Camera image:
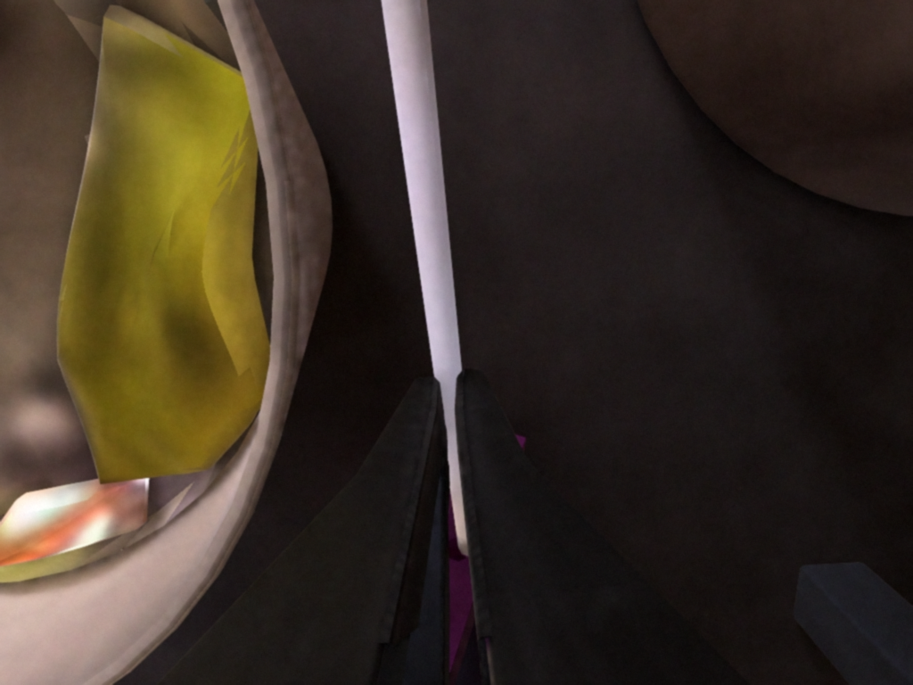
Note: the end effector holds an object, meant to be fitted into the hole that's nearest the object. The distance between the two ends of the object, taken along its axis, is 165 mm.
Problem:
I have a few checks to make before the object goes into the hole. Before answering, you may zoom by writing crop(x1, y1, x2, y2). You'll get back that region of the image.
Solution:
crop(410, 490, 510, 590)
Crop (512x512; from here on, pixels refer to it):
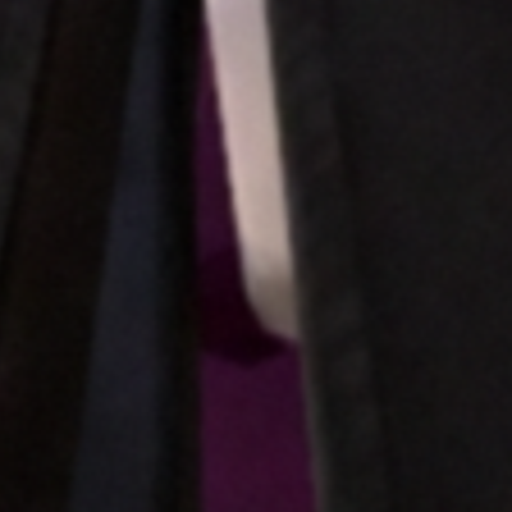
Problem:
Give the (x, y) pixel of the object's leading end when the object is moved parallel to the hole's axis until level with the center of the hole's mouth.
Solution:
[298, 323]
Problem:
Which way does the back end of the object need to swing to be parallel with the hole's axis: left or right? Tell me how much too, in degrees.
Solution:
Unclear from this view: probably between 13° left and 18° right. I'd look again from closer, or from another side.
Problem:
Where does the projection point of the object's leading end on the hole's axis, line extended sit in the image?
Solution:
[244, 275]
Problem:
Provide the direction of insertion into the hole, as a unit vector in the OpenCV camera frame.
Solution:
[0.01, 0.68, 0.73]
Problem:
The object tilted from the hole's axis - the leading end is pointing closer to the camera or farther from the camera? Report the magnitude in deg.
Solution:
Hard to tell from this view: probably between 7° closer and 23° farther. I'd look again from closer, or from another side.
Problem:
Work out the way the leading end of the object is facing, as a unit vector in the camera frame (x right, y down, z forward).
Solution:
[0.06, 0.69, 0.72]
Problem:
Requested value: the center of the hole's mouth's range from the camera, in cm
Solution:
16.9 cm
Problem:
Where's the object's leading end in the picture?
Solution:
[299, 296]
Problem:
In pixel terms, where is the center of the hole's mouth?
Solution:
[245, 303]
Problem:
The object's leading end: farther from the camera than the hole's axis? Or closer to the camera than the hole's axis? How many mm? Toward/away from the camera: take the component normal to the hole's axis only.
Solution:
closer, 1.2 mm
